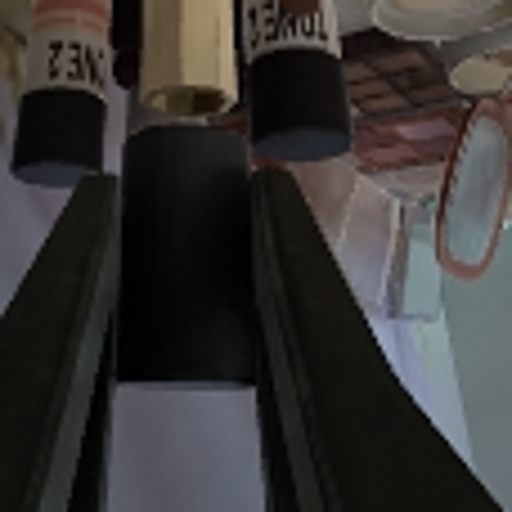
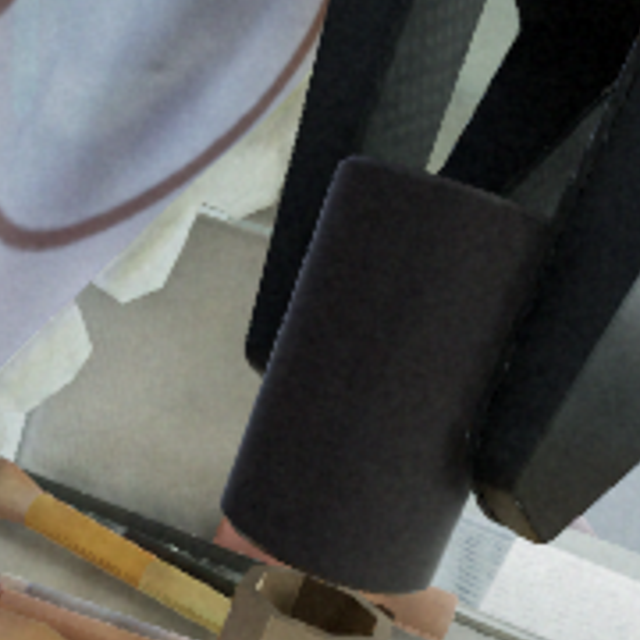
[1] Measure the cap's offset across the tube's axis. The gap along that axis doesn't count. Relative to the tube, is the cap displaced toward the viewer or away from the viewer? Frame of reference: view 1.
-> Away from the viewer
